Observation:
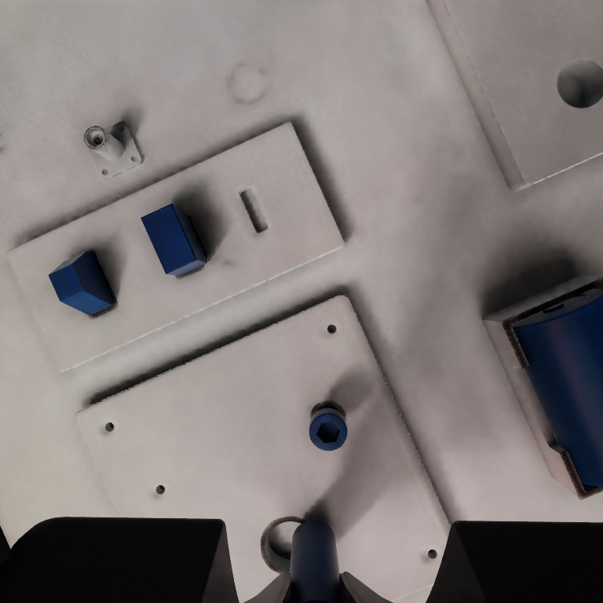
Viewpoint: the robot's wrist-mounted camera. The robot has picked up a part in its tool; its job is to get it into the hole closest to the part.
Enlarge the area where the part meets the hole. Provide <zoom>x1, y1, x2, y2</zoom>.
<zoom>220, 413, 410, 603</zoom>
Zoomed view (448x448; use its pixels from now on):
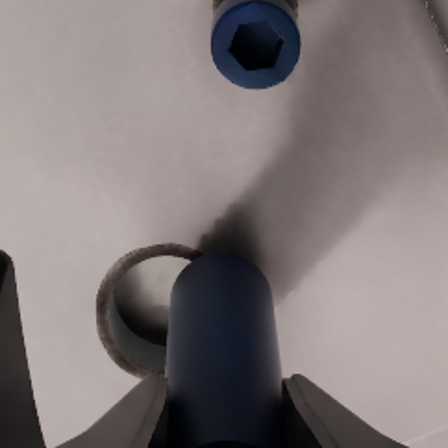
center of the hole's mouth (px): [167, 314]
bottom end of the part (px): [221, 302]
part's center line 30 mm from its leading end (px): [225, 415]
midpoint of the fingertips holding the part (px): [220, 404]
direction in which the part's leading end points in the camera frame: [0.01, 0.01, 1.00]
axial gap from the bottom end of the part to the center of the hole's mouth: 4.5 mm
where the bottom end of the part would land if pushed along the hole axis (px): [221, 288]
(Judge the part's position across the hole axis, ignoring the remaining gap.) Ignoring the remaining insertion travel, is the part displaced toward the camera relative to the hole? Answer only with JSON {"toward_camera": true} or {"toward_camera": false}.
{"toward_camera": true}
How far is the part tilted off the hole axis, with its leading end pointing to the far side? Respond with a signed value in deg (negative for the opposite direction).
1
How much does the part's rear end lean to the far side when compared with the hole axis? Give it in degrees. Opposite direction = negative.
-1
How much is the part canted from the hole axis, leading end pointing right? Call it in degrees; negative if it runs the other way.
-1
